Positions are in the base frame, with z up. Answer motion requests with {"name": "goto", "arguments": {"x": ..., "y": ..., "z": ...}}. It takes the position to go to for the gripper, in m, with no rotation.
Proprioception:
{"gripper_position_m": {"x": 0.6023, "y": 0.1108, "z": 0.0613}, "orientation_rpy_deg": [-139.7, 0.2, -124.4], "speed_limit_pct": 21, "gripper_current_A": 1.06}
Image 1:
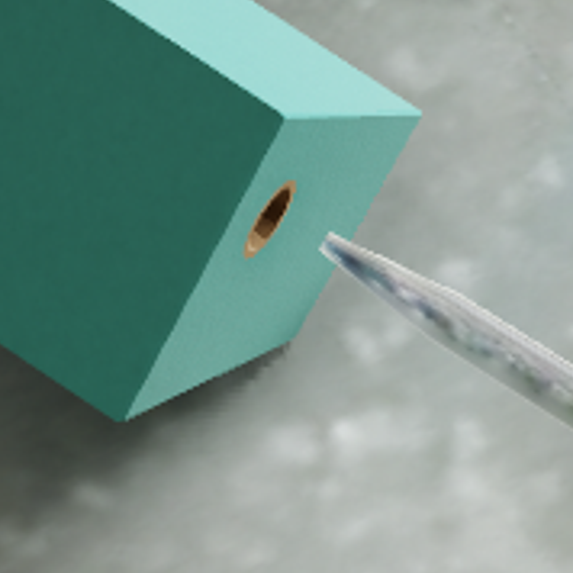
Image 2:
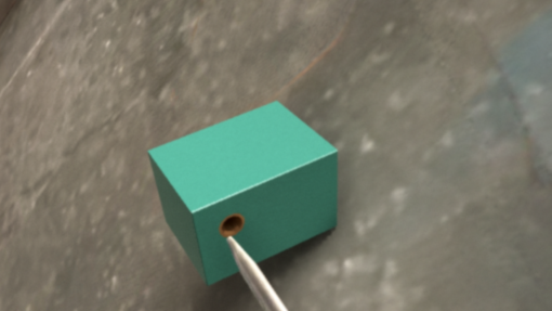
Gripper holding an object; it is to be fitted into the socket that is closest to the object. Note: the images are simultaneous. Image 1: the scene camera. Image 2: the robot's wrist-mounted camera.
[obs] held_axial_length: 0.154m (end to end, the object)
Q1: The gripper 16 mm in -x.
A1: {"name": "goto", "arguments": {"x": 0.5863, "y": 0.1108, "z": 0.0613}}
